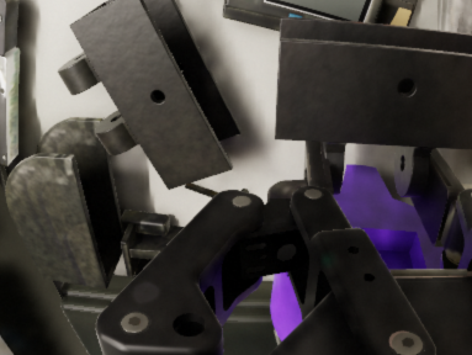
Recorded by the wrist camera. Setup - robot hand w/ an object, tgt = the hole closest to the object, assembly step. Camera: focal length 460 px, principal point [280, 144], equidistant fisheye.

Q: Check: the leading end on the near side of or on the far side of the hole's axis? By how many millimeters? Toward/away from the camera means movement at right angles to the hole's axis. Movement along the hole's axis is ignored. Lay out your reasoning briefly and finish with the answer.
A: Leading end at [366, 190], hole at [376, 251]
Gap along the axis ≈ 20.5 mm
Pushed straight in, it lands at [355, 231]
Its miss has a component of 12.9 px to the far side
Scale that way ≈ 1.7 px/mm
Offset = 12.9 / 1.7 = 7.6 mm
Answer: 7.6 mm to the far side
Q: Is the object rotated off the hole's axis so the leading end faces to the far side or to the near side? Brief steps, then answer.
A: If it were straight, the object would be seen about 55° from end-on
It's seen about 58° from end-on
Its tail end leans 58 - 55 = 3° to the far side, so its leading end points to the near side
Answer: near side
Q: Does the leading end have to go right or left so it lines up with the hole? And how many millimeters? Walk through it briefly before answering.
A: Leading end at [366, 190], hole at [376, 251]
Gap along the axis ≈ 20.5 mm
Pushed straight in, it lands at [355, 231]
Its miss has a component of 25.3 px left
Scale that way ≈ 2.57 px/mm
Offset = 25.3 / 2.57 = 9.8 mm
Answer: 9.8 mm right
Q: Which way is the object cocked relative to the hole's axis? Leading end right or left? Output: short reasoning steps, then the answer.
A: Leading end at [366, 190]
50 mm back along its center line: [387, 58]
If it were straight, that would be at [397, 63]
The difference has a component of 10.9 px left
At about 3.13 px/mm, that's 10.9 / 3.13 = 3.5 mm
Its tail end leans asin(3.5 / 50) = 4° that way, so its leading end points right
Answer: right
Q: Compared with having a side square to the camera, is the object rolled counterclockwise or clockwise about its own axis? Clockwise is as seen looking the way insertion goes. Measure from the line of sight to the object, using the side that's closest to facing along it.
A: counterclockwise
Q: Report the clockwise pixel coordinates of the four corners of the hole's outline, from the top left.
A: [326, 224], [416, 232], [429, 278], [328, 272]
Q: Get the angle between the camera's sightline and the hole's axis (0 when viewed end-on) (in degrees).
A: 48
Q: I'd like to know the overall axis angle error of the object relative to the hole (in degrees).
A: 5
